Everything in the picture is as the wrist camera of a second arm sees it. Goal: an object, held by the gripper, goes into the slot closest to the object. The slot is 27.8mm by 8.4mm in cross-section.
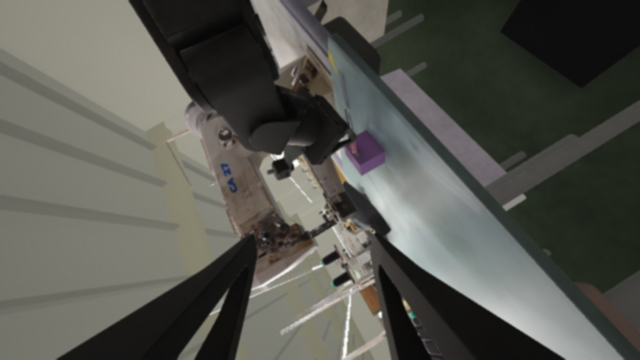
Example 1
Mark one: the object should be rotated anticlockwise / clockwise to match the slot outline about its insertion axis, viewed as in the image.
anticlockwise
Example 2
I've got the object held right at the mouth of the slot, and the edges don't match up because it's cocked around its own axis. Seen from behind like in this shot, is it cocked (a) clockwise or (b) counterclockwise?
a
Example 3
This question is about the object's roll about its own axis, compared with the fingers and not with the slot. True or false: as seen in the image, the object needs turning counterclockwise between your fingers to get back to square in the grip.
True
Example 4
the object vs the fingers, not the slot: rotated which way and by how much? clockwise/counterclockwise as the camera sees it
clockwise, 14°
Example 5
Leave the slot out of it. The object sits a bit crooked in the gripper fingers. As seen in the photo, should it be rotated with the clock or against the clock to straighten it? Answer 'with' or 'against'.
against
